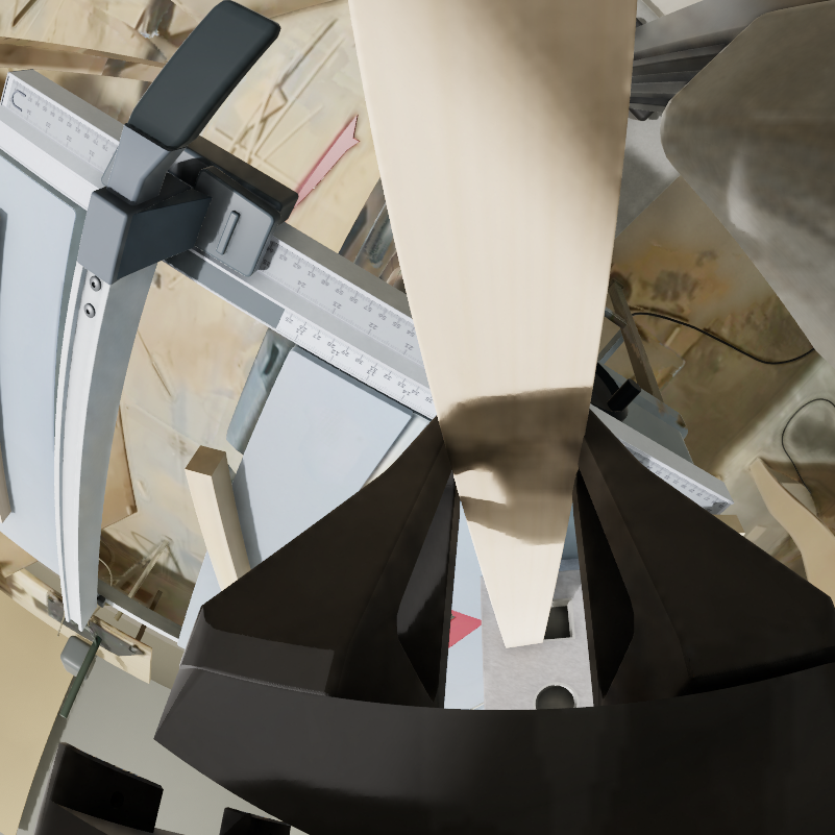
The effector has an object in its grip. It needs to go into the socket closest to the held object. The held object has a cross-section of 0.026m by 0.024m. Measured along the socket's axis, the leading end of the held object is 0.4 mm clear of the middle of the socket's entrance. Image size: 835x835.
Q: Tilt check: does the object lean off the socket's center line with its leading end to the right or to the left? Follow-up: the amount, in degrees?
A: left, 1°
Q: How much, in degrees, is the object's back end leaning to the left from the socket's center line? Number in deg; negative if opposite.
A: -1
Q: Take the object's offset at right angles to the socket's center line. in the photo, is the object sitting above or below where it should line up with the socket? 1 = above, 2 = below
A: 2
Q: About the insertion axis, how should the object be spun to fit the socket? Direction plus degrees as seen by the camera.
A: CW 6°
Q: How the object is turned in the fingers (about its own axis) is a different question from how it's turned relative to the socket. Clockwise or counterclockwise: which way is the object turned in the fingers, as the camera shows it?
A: counterclockwise
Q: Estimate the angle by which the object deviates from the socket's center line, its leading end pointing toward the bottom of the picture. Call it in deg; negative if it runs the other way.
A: 1
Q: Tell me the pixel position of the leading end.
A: [521, 629]
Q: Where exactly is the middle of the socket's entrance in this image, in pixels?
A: [550, 620]
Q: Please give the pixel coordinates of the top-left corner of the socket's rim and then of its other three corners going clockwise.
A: [527, 603], [569, 600], [572, 637], [529, 640]
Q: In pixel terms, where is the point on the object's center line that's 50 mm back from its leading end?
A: [521, 617]
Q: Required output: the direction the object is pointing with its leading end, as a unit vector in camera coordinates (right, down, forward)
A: [0.04, 0.66, 0.75]
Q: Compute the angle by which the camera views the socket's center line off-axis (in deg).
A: 9°
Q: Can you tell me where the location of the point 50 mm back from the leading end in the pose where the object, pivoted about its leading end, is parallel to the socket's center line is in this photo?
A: [520, 618]
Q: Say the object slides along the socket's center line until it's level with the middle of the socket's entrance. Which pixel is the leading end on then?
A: [521, 629]
